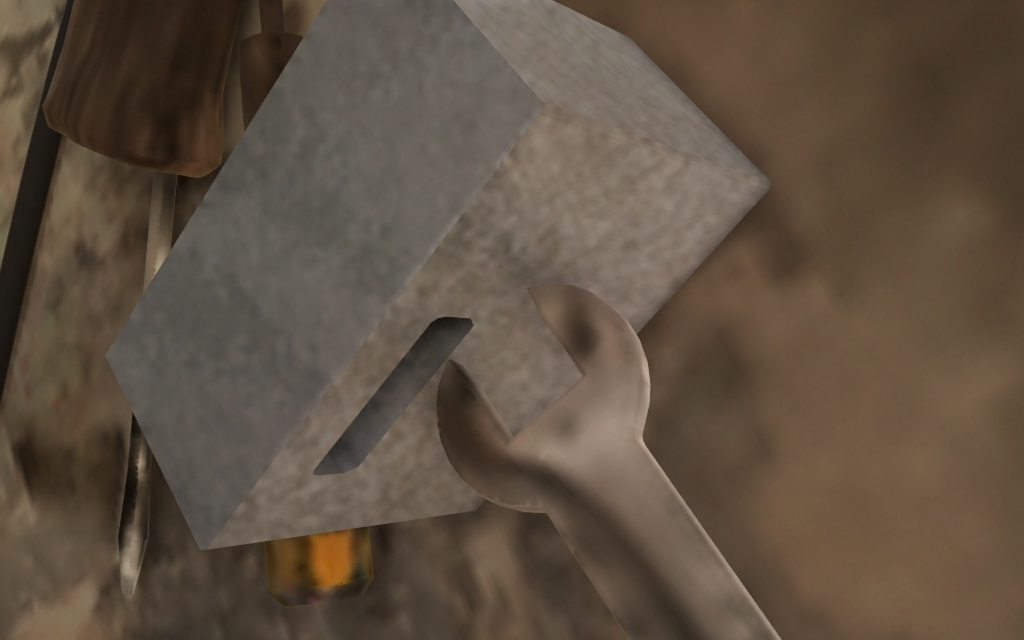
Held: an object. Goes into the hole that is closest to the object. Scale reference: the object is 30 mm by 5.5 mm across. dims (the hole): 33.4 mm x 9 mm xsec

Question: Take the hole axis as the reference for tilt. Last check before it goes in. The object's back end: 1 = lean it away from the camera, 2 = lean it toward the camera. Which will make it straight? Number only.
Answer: 1

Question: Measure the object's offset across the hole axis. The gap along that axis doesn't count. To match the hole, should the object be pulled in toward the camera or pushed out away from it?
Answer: Pushed out

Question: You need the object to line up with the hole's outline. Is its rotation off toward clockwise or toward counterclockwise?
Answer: It's off toward clockwise.

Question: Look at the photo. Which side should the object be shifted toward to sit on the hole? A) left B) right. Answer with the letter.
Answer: A

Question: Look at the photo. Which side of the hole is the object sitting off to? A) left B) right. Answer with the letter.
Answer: B

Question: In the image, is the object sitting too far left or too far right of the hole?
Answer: Right
